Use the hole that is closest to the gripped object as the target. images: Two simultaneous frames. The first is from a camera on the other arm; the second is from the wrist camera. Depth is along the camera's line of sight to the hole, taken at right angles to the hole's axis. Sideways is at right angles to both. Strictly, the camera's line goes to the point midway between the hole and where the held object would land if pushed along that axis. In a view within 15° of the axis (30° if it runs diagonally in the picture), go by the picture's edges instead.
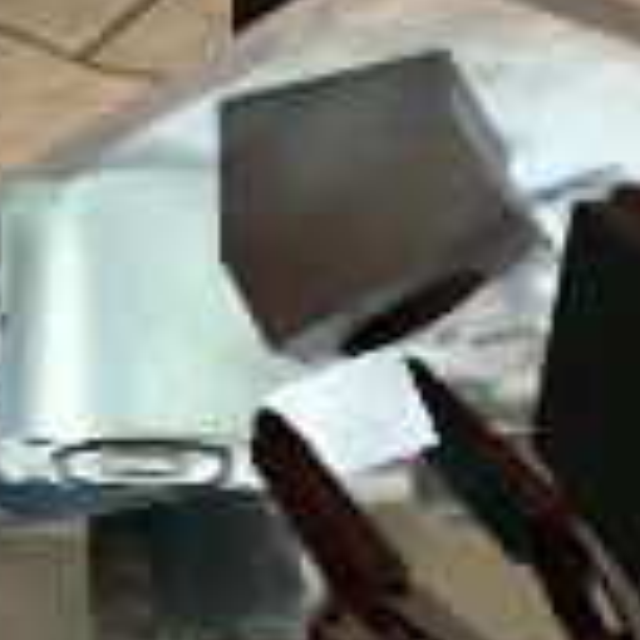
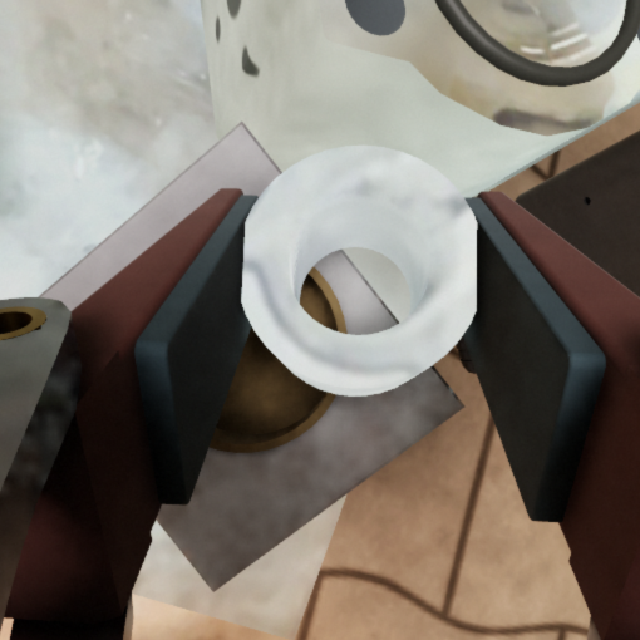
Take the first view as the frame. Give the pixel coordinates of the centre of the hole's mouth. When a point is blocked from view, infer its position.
[411, 316]
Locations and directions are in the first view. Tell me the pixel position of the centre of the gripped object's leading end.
[331, 372]
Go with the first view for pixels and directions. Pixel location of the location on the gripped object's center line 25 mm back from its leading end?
[367, 458]
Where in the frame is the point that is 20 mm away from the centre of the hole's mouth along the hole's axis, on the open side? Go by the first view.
[448, 379]
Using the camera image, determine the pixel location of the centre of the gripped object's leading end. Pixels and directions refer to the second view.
[354, 300]
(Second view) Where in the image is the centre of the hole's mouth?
[239, 346]
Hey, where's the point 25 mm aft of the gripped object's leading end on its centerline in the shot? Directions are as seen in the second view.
[358, 267]
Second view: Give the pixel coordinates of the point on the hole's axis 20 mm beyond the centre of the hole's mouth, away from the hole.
[216, 353]
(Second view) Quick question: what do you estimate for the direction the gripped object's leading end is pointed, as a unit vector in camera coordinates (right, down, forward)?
[0.06, 0.10, 0.99]
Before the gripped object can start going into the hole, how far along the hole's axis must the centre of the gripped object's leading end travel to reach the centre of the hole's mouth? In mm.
4 mm
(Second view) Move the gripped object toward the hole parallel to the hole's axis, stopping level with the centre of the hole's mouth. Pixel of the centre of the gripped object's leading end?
[354, 301]
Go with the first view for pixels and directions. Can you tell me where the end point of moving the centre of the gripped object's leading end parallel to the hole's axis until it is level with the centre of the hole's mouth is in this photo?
[324, 359]
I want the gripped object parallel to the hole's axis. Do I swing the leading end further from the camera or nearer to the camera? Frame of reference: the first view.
Further
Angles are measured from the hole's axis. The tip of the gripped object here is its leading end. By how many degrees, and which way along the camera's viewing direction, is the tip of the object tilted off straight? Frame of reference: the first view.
9° toward the camera
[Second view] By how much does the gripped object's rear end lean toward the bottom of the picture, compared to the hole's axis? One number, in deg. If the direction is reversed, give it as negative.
-11
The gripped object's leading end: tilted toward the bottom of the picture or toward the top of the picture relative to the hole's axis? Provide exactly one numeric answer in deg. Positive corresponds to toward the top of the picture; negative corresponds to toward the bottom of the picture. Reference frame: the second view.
-11
